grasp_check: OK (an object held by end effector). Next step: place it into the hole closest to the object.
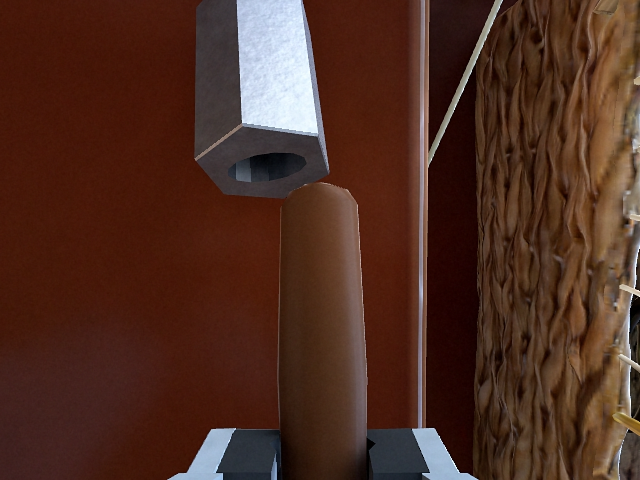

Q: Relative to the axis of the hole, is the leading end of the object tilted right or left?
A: right

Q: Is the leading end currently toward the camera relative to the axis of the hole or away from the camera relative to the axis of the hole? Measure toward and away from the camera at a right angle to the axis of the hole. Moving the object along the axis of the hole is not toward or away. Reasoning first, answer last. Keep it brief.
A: Leading end at (318, 188), hole at (266, 168)
Gap along the axis ≈ 9.6 mm
Pushed straight in, it lands at (313, 151)
Its miss has a component of 12.8 px toward the camera
Scale that way ≈ 2.49 px/mm
Offset = 12.8 / 2.49 = 5.1 mm
Answer: toward

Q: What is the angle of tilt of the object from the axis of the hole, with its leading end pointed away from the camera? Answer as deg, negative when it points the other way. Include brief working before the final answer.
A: If it were straight, the object would be seen about 60° from end-on
It's seen about 76° from end-on
Its back end leans 76 - 60 = 16° away from the camera, so its leading end points toward the camera
Answer: -16
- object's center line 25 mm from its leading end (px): (320, 306)
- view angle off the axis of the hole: 57°
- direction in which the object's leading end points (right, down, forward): [-0.02, -0.99, 0.12]
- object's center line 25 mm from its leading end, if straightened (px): (332, 302)
